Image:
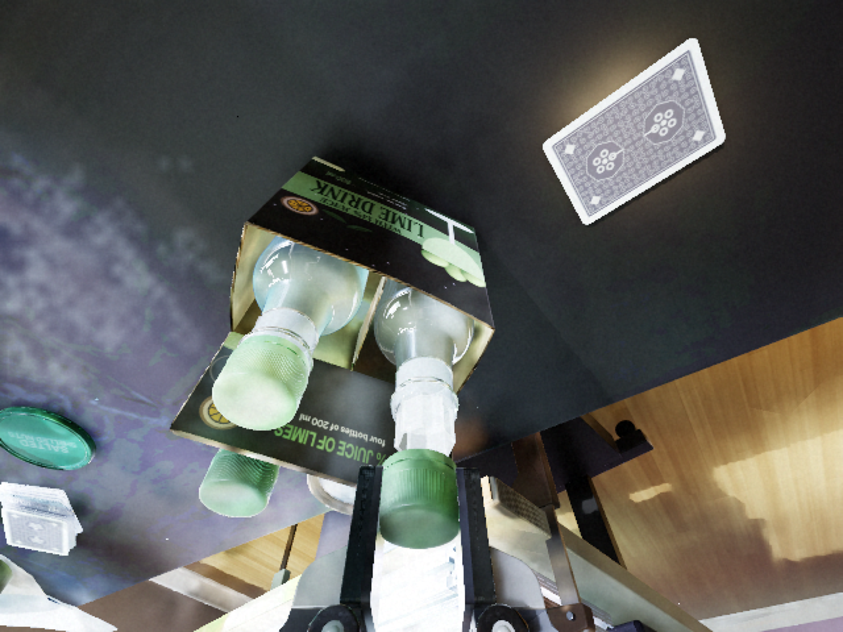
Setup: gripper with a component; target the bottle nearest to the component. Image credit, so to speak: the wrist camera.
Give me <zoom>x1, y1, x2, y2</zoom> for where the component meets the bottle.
<zoom>340, 400, 510, 570</zoom>
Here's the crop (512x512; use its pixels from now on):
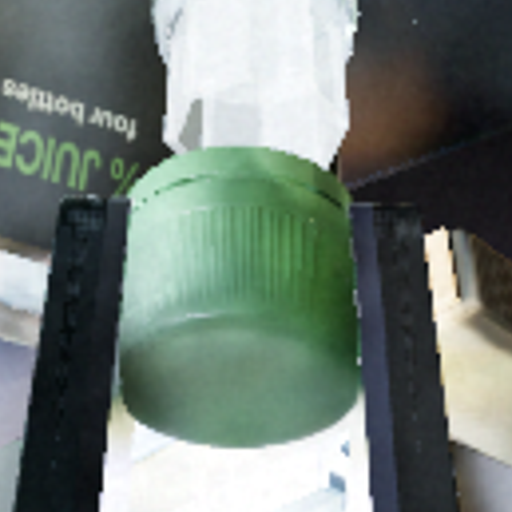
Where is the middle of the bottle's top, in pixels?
(255, 133)
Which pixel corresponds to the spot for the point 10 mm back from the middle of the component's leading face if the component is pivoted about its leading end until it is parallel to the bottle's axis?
(238, 304)
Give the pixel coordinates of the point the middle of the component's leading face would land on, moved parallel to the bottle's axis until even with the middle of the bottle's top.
(239, 151)
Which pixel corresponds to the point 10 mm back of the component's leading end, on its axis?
(238, 304)
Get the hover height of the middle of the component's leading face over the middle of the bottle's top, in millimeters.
8.4
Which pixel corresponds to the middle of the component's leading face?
(239, 216)
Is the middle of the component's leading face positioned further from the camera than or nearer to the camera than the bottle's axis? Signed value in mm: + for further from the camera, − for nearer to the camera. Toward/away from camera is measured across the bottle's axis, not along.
3.2
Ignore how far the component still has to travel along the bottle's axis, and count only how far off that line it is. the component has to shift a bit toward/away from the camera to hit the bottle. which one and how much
toward, 3.2 mm
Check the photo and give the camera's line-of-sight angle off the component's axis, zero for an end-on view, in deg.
56
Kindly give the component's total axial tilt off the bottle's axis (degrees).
0
